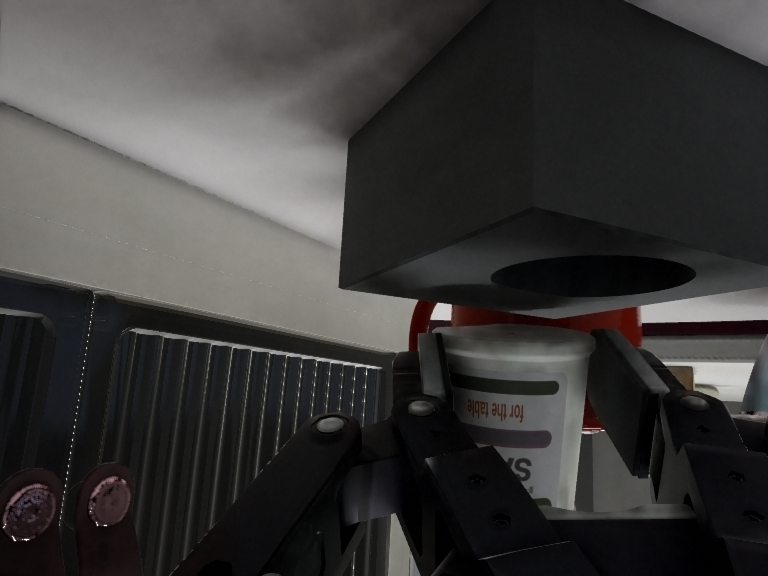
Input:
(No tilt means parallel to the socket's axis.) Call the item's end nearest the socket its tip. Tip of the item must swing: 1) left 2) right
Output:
1

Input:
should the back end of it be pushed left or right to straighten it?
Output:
right

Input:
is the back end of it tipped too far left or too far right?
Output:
left

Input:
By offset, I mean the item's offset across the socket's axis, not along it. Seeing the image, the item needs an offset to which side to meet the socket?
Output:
The right

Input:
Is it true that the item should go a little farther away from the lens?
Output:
No

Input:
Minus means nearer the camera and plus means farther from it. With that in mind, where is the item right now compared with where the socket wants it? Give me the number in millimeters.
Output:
+24.3 mm

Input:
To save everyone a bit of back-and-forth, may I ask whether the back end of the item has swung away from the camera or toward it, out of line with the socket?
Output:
Away

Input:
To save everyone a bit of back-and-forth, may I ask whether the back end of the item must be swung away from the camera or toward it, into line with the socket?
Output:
Toward

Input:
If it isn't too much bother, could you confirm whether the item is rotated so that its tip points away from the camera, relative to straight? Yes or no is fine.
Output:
No
